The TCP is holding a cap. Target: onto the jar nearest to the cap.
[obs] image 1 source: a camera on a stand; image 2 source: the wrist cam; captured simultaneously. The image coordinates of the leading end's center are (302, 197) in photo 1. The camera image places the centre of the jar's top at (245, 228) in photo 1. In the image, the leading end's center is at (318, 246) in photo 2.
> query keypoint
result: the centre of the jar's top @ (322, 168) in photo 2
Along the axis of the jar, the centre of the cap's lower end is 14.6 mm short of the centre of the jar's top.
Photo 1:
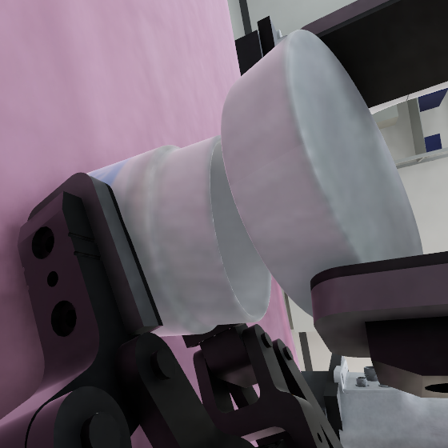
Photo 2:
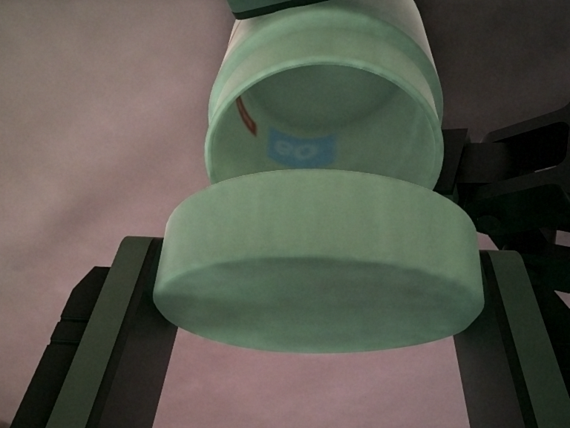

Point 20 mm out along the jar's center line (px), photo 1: (334, 210)
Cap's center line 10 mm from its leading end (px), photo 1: (349, 175)
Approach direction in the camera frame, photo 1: [-0.86, 0.15, 0.48]
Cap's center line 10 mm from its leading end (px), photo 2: (317, 299)
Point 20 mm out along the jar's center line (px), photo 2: (320, 244)
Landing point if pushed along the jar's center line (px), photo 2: (319, 193)
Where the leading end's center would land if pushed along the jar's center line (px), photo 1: (236, 212)
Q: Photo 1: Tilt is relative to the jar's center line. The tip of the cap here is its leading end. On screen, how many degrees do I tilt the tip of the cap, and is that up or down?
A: 10.9°, up
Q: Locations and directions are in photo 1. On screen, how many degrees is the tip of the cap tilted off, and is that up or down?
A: 10.9°, down
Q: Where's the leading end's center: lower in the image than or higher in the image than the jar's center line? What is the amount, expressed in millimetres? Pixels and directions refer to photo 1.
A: Higher, 4.2 mm
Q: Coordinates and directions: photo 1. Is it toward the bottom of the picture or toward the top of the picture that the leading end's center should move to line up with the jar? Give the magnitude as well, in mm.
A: Down, 4.2 mm
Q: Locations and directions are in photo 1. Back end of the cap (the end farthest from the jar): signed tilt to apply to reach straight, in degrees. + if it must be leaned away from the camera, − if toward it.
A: 15.3°
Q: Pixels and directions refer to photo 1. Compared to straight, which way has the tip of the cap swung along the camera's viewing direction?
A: Away from the camera
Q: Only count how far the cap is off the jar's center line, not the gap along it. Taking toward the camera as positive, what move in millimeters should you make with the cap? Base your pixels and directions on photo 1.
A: -4.9 mm
